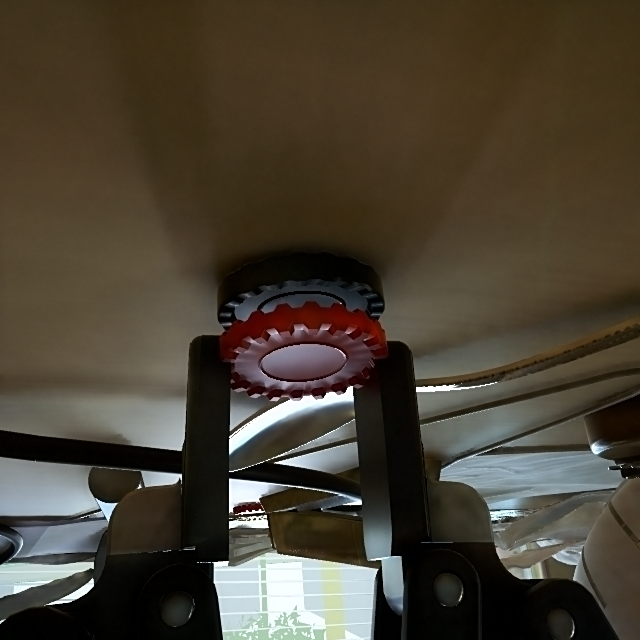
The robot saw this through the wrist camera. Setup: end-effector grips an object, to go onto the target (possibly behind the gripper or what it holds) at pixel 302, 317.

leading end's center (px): (301, 343)
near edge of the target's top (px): (299, 280)
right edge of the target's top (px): (385, 311)
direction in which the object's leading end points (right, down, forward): [-0.09, -0.87, 0.49]
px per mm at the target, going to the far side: 2.1
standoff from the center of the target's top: 4.7 mm
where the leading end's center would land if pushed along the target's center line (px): (300, 321)
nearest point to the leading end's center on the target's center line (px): (303, 340)
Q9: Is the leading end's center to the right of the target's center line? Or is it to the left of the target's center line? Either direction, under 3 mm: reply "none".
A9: none
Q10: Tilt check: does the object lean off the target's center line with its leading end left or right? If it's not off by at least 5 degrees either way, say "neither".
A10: neither
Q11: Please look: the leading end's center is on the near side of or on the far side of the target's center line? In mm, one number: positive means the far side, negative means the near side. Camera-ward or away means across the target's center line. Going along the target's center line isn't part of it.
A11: +1.7
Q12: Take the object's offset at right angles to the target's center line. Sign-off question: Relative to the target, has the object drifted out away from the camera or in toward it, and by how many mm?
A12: Out away from the camera, 1.7 mm
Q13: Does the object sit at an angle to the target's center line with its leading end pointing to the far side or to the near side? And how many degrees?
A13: far side, 7 degrees
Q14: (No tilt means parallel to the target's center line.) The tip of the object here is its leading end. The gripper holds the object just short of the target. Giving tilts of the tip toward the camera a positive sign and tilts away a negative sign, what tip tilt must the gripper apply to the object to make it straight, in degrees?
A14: +7°
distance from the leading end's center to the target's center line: 1.8 mm
